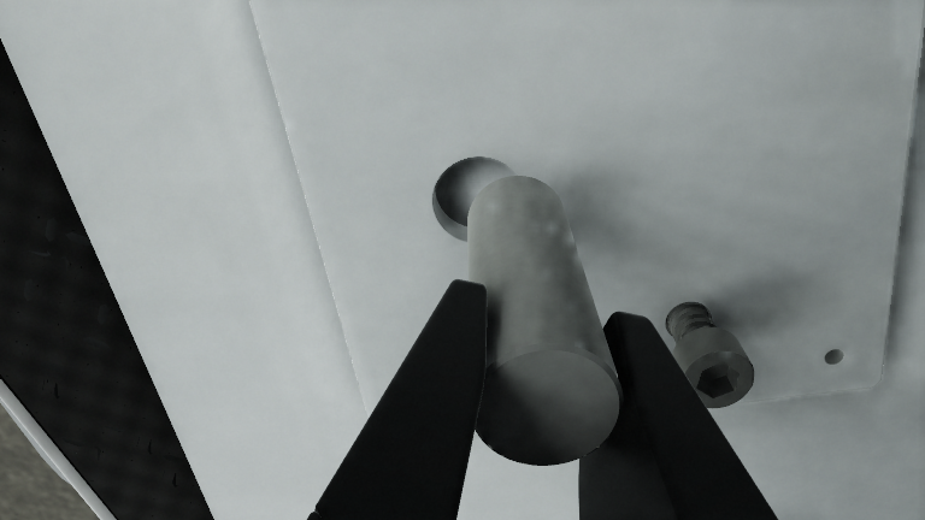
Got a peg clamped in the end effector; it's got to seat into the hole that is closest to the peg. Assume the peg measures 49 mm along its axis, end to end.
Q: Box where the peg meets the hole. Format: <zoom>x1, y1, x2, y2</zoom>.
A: <zoom>340, 50, 810, 520</zoom>
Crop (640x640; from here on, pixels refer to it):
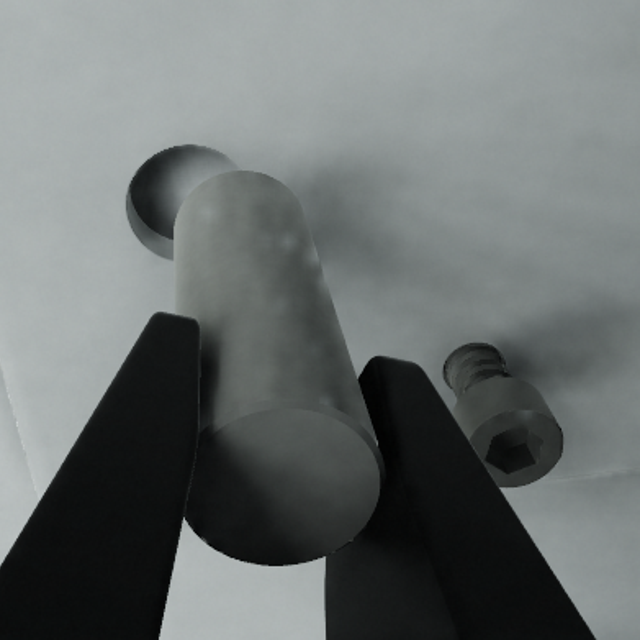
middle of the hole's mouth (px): [189, 206]
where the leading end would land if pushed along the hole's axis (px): [234, 187]
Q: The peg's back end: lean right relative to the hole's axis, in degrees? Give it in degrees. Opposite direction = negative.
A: +1
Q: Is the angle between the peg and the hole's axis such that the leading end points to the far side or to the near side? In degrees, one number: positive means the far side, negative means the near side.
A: 0
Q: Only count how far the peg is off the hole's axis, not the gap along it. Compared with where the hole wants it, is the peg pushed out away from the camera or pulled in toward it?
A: Pulled in
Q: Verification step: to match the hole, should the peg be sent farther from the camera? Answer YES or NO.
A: YES
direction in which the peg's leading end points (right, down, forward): [0.00, -0.45, 0.89]
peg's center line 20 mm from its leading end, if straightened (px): [249, 310]
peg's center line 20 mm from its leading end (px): [252, 309]
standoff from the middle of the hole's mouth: 14.8 mm
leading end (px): [239, 231]
